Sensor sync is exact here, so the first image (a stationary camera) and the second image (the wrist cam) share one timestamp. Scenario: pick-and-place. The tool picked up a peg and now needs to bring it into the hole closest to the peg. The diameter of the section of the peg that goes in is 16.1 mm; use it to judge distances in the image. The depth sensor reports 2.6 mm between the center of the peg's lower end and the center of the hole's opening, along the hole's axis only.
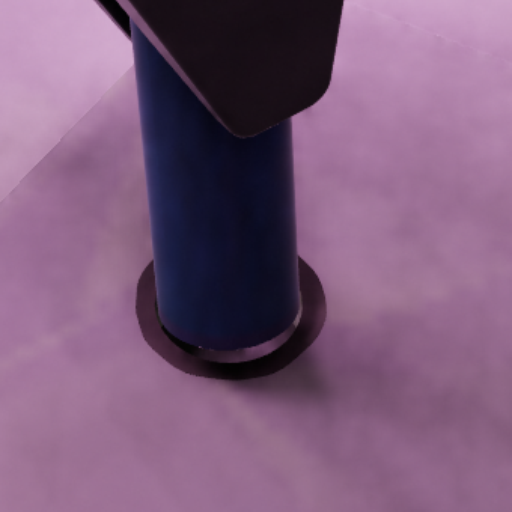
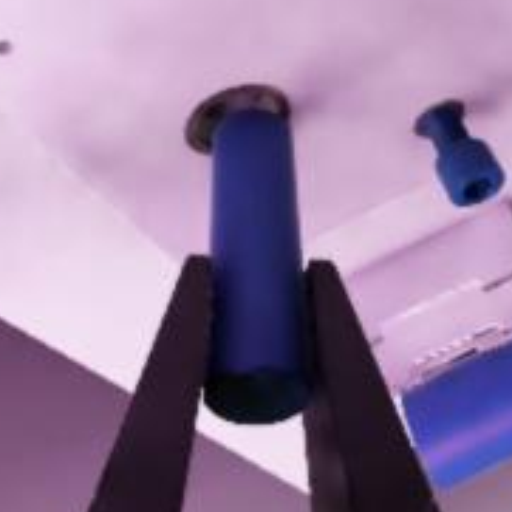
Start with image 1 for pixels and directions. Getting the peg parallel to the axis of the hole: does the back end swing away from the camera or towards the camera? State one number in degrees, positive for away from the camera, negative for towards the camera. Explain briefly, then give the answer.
If it were straight, the peg would be seen about 38° from end-on
It's seen about 53° from end-on
Its back end leans 53 - 38 = 15° away from the camera, so its leading end points towards the camera
Answer: -15
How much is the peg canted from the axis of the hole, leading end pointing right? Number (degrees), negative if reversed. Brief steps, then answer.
Leading end at (229, 308)
20 mm back along its center line: (218, 158)
If it were straight, that would be at (228, 188)
The difference has a component of 10.0 px left
At about 9.45 px/mm, that's 10.0 / 9.45 = 1.1 mm
Its back end leans asin(1.1 / 20) = 3° that way, so its leading end points right
Answer: +3
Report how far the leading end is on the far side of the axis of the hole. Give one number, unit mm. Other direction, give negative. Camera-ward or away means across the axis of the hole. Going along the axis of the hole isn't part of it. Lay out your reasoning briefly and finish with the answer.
Image 1: leading end at (229, 308), hole at (228, 302)
Image 2: leading end at (253, 135), hole at (238, 122)
Let g be the gap along the axis, d the offset away from image 1's camera, and s the offset to the right in image 1
s ≈ 0.1 mm
In image 1 it looks -0.6 mm out along the axis: 0.62 g + 0.78 d = -0.6
In image 2 it looks 3.3 mm out along the axis: 0.81 g - 0.42 d - 0.42 s = 3.3
Solving: g = 2.6 mm, d = -2.9 mm
Answer: -2.9
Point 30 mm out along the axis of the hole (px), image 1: (227, 118)
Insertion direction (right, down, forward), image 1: [0.03, 0.73, 0.68]
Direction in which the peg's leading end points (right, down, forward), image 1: [0.08, 0.88, 0.47]
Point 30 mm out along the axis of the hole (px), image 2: (279, 262)
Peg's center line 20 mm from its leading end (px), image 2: (255, 222)
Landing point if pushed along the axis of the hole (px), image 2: (249, 124)
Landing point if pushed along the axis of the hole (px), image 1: (229, 322)
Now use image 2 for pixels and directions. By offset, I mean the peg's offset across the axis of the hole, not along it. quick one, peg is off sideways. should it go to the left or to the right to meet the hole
to the left
